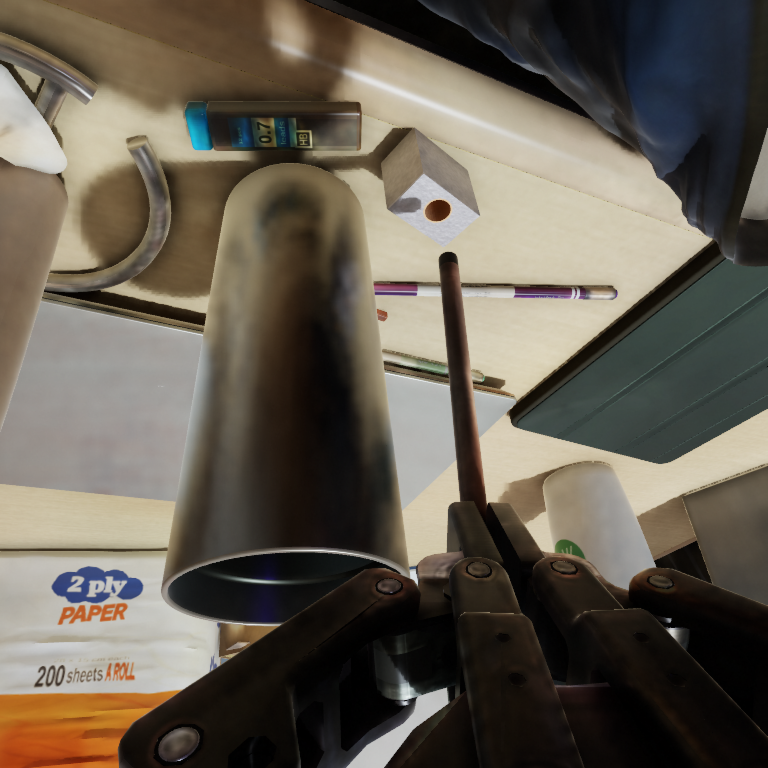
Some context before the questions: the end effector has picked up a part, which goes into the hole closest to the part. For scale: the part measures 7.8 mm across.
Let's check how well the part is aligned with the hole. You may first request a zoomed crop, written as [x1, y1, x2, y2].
[350, 140, 550, 340]
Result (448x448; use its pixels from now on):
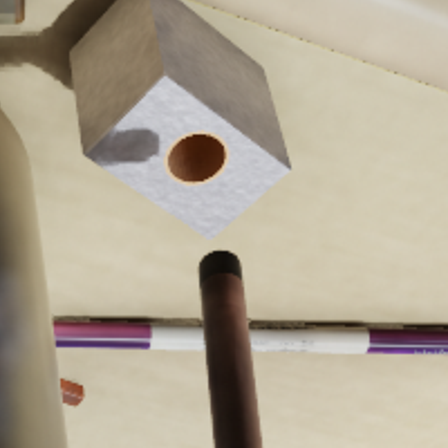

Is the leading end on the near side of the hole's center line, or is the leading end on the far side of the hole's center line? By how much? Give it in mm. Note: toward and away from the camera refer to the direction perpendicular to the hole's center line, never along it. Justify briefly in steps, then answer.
Leading end at [219, 263], hole at [196, 158]
Gap along the axis ≈ 35.6 mm
Pushed straight in, it lands at [193, 141]
Its miss has a component of 18.0 px to the near side
Scale that way ≈ 4.1 px/mm
Offset = 18.0 / 4.1 = 4.4 mm
So: near side, 4.4 mm

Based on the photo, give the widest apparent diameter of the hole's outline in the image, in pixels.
59 px

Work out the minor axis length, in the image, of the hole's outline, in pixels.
47 px

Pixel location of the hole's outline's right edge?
[225, 151]

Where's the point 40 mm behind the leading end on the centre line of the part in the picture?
[236, 431]

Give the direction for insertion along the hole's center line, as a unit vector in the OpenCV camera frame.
[-0.08, -0.81, 0.59]

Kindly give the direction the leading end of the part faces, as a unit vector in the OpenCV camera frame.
[-0.01, -0.81, 0.58]
